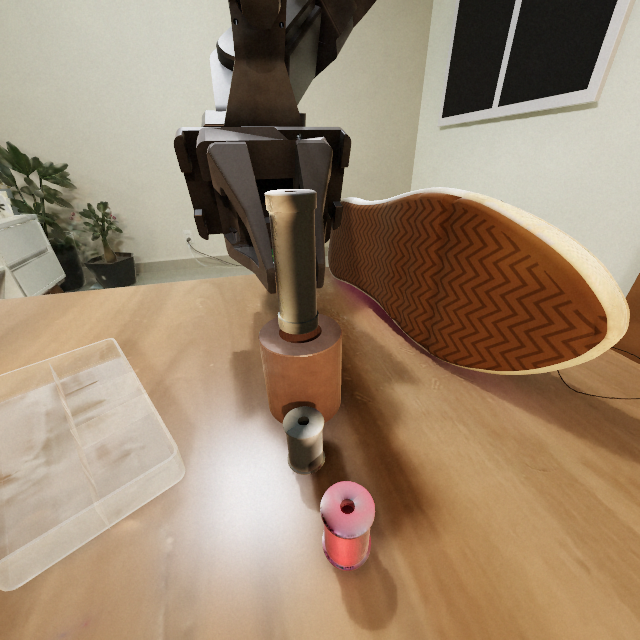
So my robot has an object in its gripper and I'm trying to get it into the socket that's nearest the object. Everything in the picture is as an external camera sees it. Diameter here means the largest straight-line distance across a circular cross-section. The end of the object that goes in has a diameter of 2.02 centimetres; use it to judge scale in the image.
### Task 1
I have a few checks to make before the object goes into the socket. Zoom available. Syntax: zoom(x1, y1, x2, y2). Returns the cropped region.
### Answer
zoom(190, 130, 440, 380)
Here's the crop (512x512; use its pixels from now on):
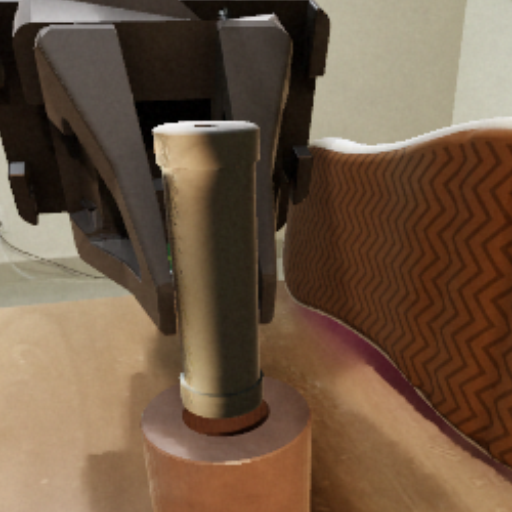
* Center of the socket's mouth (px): [225, 412]
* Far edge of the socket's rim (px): [224, 390]
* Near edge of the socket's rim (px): [227, 436]
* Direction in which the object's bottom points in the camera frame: [0.02, 0.87, 0.50]
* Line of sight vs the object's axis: 60°
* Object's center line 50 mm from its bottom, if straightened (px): [208, 189]
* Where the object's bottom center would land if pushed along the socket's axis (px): [223, 408]
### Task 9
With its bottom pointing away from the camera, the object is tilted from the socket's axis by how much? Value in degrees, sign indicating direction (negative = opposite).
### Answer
0
